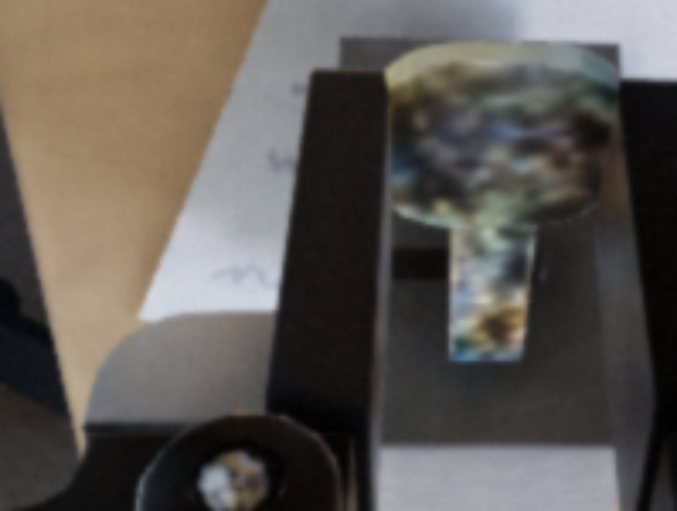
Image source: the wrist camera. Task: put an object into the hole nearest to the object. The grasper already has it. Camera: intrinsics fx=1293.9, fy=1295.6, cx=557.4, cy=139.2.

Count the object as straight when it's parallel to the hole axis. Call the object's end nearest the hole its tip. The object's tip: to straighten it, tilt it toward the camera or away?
Away, by 7°.
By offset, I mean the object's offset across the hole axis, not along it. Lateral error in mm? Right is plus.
4 mm
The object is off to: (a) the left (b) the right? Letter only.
b
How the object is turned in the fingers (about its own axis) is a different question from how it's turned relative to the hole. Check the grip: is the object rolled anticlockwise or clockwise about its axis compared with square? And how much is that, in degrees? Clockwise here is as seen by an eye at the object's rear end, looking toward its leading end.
Anticlockwise, 2 degrees
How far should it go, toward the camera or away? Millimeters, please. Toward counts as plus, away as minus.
-11 mm
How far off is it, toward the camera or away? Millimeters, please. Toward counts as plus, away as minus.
+11 mm
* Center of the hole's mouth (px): [458, 264]
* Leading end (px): [485, 349]
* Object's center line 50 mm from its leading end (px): [505, 80]
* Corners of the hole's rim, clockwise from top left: [371, 246], [545, 249], [546, 281], [369, 279]
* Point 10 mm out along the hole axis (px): [460, 228]
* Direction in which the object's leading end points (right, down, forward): [-0.08, 0.60, 0.80]
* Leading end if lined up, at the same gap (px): [458, 260]
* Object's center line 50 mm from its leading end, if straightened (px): [504, 136]
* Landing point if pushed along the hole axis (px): [484, 352]
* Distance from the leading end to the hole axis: 12 mm
